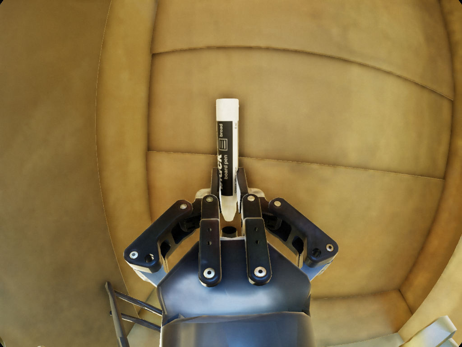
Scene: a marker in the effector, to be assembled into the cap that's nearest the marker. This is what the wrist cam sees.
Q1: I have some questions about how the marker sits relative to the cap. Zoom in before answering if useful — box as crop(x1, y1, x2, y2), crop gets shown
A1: crop(180, 160, 280, 260)
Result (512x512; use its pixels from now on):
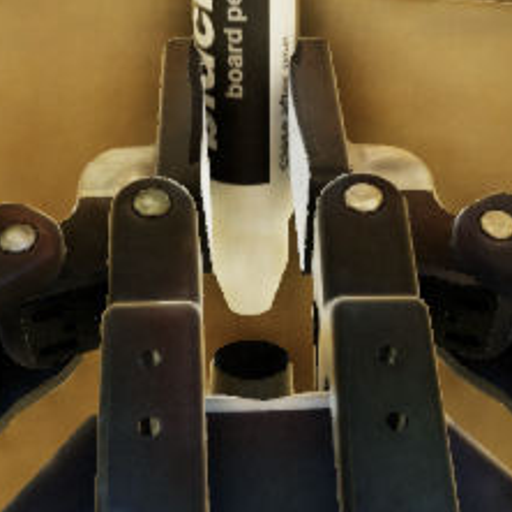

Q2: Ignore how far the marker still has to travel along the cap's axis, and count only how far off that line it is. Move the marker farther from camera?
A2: No

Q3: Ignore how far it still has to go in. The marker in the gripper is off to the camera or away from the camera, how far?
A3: Away from the camera, 2 mm.

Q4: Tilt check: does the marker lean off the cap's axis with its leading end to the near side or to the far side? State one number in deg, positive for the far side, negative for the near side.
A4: 3

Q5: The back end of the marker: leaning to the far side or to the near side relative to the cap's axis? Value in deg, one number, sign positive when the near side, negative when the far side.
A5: 3
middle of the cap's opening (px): [251, 360]
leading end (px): [249, 303]
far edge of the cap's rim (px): [251, 341]
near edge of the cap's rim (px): [251, 381]
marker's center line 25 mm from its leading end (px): [247, 183]
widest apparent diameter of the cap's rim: 77 px
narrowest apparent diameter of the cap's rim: 39 px
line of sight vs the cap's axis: 59°
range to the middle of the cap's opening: 19.6 cm
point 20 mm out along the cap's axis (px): [251, 267]
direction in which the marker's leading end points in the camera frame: [0.01, 0.95, 0.31]
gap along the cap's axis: 11 mm
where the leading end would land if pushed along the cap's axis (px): [249, 355]
